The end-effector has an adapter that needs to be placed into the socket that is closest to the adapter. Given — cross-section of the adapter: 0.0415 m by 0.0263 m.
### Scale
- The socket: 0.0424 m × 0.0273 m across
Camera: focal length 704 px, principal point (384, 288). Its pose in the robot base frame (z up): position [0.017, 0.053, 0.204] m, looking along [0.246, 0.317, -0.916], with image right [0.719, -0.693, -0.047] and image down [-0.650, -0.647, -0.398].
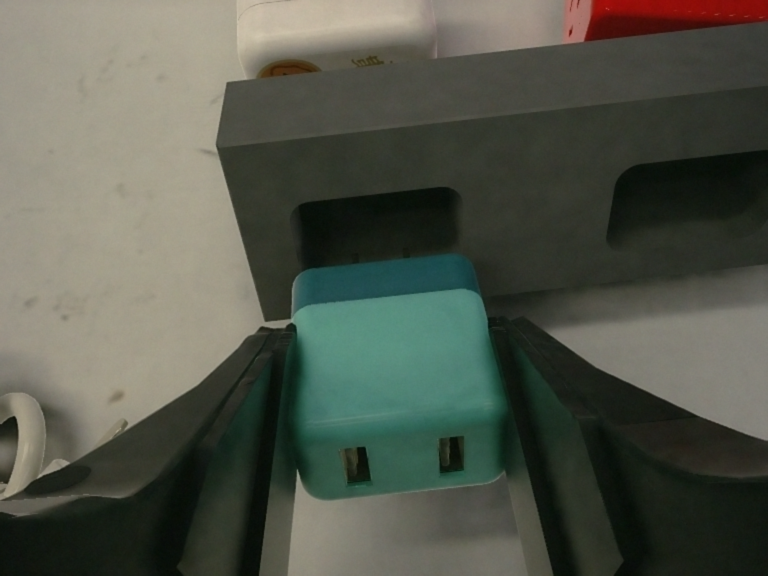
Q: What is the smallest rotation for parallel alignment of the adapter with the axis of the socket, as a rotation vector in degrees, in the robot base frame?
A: [1, 0, 0]
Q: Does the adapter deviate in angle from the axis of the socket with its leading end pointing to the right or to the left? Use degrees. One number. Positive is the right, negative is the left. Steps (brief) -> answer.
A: Leading end at (380, 255)
50 mm back along its center line: (398, 413)
If it were straight, that would be at (400, 414)
The difference has a component of 2.3 px to the left
At about 4.97 px/mm, that's 2.3 / 4.97 = 0.5 mm
Its tail end leans asin(0.5 / 50) = 1° that way, so its leading end points to the right
Answer: 1
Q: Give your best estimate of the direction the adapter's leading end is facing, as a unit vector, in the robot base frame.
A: [0.56, 0.72, -0.41]
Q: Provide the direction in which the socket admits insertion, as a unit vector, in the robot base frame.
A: [0.56, 0.73, -0.40]
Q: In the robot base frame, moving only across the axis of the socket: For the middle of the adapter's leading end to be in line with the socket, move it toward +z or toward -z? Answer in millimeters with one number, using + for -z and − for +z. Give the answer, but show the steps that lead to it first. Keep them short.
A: Move to the right ≈ 0.2 mm, along [0.79, -0.61, 0.00]
Move away from the viewer ≈ -4.2 mm, along [-0.24, -0.32, -0.92]
z: 0.2 × 0.0 + -4.2 × -0.92 = 3.9 mm
Answer: -3.9
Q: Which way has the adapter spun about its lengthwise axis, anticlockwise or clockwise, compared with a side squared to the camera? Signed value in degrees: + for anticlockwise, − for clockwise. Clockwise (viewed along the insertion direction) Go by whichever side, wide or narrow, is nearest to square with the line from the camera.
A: 0
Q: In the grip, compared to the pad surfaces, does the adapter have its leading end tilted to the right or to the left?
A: Left
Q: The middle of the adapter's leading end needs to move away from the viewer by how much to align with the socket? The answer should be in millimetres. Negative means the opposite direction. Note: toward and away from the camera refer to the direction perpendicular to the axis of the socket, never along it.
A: -4.2
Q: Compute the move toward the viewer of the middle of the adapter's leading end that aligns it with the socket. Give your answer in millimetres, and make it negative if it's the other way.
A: 4.2
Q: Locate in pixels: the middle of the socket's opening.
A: (379, 239)
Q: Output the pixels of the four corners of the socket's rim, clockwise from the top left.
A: (285, 204), (462, 184), (463, 270), (303, 288)
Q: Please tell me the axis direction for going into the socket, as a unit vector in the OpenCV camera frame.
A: [-0.08, -0.67, 0.74]
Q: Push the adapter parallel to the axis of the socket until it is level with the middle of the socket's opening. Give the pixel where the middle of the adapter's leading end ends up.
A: (380, 251)
